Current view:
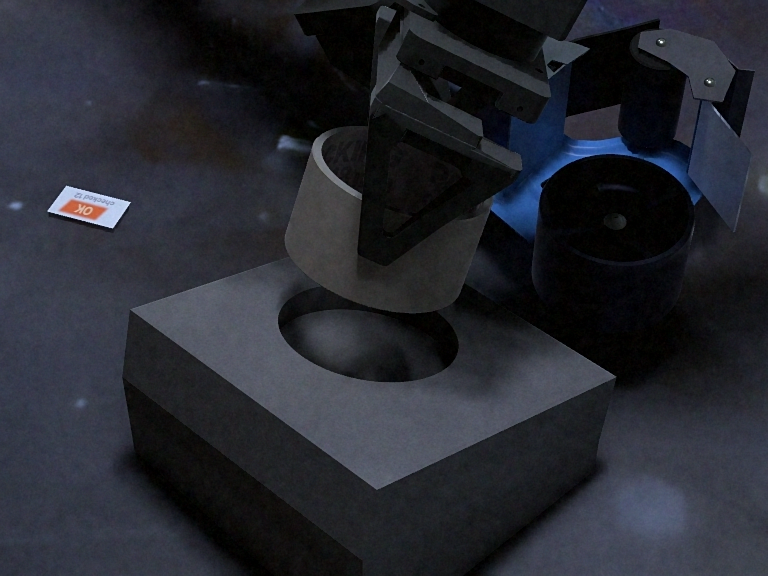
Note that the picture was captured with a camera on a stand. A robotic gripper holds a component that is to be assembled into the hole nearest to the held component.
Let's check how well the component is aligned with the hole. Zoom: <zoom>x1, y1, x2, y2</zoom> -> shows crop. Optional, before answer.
<zoom>140, 150, 530, 540</zoom>
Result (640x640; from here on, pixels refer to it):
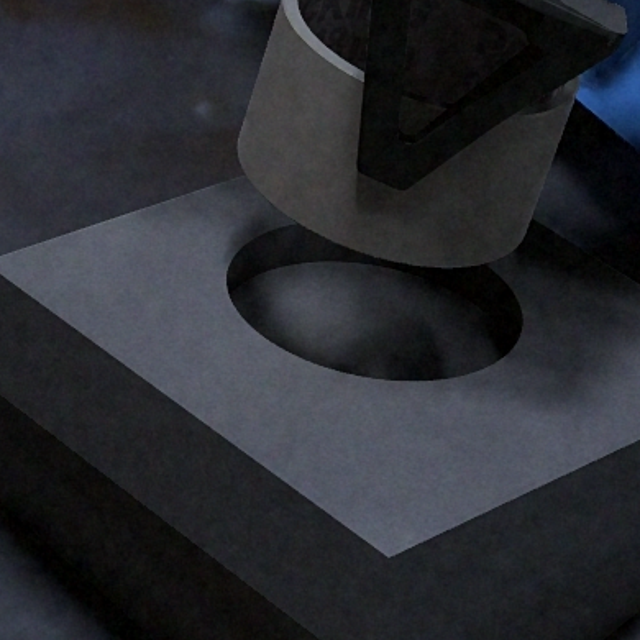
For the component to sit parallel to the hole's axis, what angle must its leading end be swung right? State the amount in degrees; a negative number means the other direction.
7
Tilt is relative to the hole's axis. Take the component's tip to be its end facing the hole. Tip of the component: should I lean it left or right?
Right.
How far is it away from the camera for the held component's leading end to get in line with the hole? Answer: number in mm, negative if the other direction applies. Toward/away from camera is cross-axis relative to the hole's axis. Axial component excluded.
-4
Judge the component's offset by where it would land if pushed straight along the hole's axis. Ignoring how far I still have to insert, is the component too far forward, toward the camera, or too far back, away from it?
It's too far back.
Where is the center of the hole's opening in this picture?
(375, 297)
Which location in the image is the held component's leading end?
(382, 184)
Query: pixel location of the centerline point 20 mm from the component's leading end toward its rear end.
(403, 123)
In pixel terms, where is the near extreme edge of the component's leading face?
(368, 256)
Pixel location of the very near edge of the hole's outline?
(360, 376)
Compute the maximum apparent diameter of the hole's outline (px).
300
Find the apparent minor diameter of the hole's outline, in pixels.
153
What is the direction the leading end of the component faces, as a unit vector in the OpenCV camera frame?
[-0.29, 0.83, 0.47]
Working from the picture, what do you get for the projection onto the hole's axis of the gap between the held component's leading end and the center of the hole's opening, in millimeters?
34
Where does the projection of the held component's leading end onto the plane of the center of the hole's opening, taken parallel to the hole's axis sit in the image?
(363, 286)
